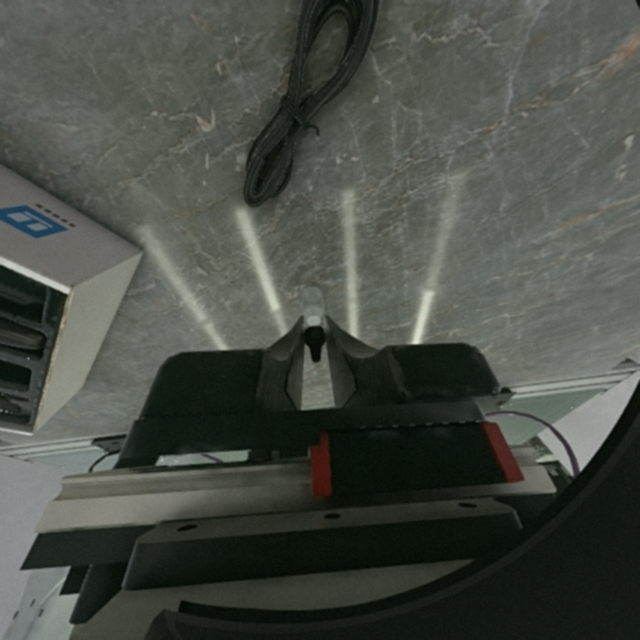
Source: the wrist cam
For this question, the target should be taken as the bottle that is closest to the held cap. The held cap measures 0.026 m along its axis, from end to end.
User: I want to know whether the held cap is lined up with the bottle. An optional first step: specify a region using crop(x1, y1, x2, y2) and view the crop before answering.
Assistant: crop(270, 280, 370, 380)
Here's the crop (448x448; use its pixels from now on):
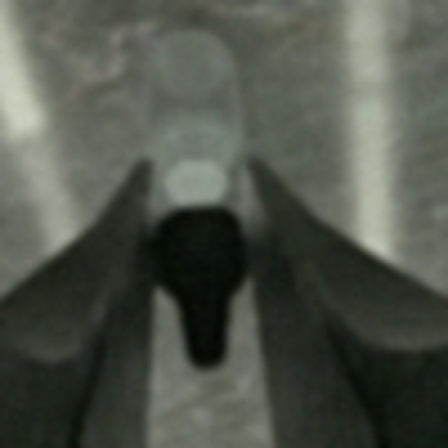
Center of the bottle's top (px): (196, 184)
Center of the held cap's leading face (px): (199, 225)
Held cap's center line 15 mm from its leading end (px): (204, 305)
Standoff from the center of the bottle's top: 16 mm
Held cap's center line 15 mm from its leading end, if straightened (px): (202, 288)
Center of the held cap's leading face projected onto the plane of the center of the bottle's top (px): (196, 166)
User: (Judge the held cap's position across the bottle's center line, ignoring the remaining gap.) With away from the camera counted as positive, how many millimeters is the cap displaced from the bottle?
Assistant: -4 mm
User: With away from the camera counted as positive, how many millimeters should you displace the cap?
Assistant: 4 mm
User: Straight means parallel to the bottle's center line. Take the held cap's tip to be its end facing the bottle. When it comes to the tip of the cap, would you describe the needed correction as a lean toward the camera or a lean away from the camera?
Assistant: Away
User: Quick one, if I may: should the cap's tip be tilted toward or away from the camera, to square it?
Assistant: Away
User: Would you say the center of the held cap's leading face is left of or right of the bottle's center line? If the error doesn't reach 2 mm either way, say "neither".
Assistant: neither
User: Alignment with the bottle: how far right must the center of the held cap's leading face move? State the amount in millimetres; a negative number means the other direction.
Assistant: 0
